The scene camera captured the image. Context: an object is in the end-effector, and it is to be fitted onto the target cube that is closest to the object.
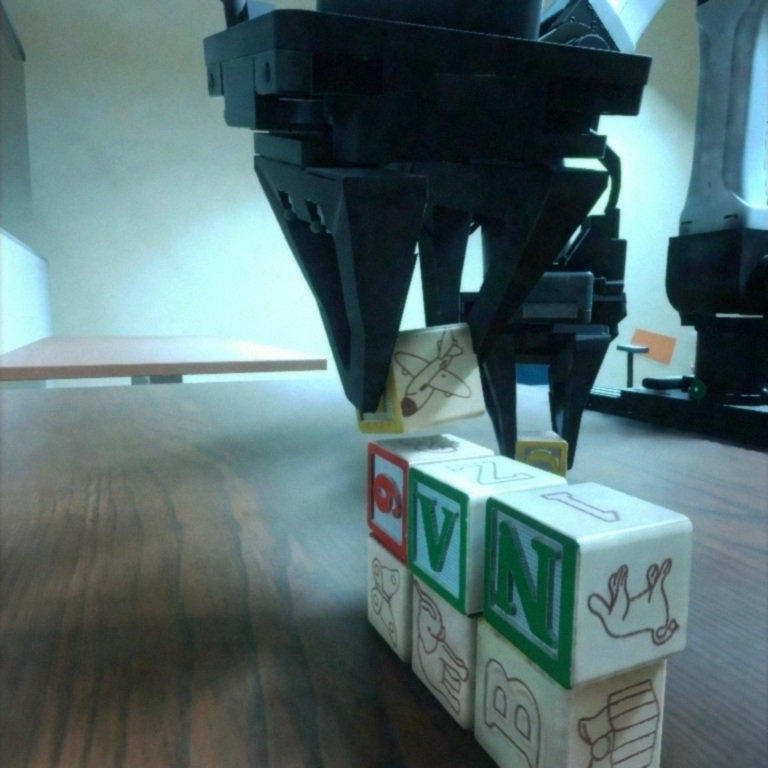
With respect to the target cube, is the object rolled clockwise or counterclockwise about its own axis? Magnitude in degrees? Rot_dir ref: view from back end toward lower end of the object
4.2° counterclockwise
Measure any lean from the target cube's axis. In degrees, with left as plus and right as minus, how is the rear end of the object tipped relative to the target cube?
+10.3°
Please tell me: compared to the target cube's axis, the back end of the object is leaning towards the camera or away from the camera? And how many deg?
5.6° away
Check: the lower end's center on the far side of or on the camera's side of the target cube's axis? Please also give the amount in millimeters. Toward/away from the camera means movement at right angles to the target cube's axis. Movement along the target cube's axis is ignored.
5.5 mm to the far side
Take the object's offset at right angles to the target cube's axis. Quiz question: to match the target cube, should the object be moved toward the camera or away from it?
Toward it
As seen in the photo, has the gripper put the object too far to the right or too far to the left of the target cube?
It has put it too far to the left.
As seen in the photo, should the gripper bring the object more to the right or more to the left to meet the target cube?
It should bring it more to the right.
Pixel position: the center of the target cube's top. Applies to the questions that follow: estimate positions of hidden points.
(429, 444)
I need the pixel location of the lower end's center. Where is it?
(420, 425)
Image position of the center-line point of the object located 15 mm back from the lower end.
(413, 379)
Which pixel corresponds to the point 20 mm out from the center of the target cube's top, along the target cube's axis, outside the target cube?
(430, 381)
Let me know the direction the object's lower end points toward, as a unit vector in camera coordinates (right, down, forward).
[0.16, 0.99, 0.01]
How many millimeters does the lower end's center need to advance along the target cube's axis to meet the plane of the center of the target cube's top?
5.2 mm
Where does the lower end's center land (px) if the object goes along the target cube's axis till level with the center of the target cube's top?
(420, 440)
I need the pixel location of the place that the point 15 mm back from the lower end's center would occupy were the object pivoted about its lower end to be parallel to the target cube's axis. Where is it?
(421, 378)
